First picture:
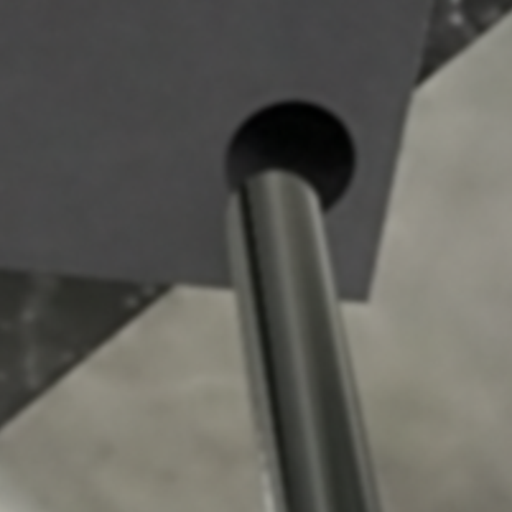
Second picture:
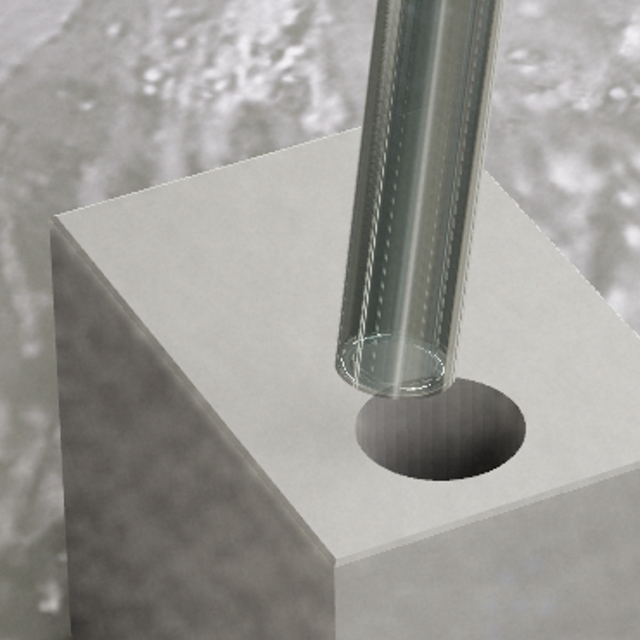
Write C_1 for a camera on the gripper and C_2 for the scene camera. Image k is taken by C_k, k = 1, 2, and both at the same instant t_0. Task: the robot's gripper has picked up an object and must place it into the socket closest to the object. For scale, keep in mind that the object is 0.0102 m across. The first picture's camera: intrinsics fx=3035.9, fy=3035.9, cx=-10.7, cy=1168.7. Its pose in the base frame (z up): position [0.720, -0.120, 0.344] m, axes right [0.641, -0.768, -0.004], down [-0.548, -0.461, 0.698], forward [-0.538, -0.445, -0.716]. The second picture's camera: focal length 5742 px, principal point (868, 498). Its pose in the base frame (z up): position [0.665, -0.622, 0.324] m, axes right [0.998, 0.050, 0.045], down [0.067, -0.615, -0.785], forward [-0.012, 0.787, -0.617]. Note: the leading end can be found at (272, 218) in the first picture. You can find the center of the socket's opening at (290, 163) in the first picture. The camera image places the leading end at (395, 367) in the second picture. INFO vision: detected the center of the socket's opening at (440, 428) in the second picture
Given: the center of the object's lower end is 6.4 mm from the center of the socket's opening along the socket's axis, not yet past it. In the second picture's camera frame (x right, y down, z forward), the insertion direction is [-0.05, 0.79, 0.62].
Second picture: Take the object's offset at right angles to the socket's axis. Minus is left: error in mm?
-3.8 mm
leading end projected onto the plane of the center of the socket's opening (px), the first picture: (269, 190)
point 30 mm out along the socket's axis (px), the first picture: (309, 299)
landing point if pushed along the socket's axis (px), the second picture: (395, 428)
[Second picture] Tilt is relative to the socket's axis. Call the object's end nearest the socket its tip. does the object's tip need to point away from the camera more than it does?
yes
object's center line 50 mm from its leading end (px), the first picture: (302, 395)
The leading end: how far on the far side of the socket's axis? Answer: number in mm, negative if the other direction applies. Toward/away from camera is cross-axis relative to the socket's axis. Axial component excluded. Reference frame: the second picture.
0.0
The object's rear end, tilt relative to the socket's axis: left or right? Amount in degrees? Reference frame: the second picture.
right, 6.4°
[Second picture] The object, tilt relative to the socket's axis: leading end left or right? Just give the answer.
left
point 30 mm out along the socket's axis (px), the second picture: (440, 132)
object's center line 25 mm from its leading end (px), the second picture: (427, 104)
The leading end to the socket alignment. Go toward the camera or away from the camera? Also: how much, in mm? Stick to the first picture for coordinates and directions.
toward, 2.7 mm
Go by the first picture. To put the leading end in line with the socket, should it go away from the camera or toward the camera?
toward
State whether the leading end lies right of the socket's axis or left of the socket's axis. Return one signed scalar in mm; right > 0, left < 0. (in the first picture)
-2.6
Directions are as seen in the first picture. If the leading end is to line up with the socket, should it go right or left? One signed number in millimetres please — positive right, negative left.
2.6
